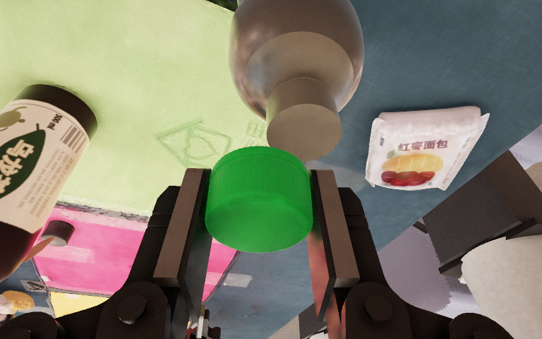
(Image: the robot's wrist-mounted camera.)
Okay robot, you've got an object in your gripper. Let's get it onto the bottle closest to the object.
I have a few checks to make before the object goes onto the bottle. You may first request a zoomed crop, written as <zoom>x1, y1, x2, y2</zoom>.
<zoom>150, 40, 420, 310</zoom>
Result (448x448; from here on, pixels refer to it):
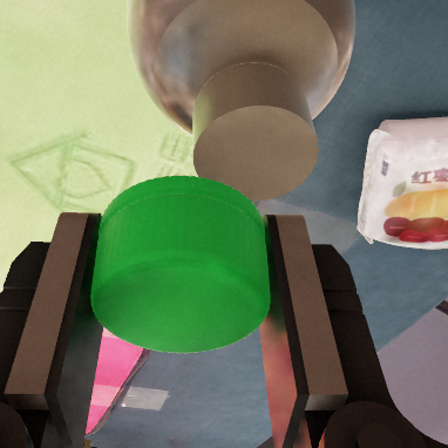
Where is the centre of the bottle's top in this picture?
(255, 157)
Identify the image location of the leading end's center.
(182, 232)
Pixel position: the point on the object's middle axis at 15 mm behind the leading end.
(181, 300)
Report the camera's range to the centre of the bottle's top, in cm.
10.7 cm
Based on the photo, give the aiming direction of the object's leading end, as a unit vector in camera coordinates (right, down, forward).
[0.00, -0.73, 0.68]
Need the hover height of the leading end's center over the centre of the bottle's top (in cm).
1.69 cm
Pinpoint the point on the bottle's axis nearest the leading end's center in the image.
(262, 218)
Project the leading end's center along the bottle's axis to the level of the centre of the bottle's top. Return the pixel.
(183, 171)
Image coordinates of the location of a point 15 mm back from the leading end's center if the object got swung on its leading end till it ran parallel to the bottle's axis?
(181, 300)
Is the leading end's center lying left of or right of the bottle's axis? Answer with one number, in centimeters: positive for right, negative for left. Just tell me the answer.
-1.49
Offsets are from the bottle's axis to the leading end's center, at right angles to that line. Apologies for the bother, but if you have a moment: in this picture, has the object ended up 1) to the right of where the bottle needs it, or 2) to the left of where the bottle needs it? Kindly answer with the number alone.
2
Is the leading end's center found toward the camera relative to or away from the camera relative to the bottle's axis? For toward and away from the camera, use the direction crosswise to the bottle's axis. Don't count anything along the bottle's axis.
Away
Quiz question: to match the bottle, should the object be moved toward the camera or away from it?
Toward it
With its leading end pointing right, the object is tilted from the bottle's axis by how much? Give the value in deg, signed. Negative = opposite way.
0
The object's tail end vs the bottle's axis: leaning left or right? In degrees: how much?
0 degrees
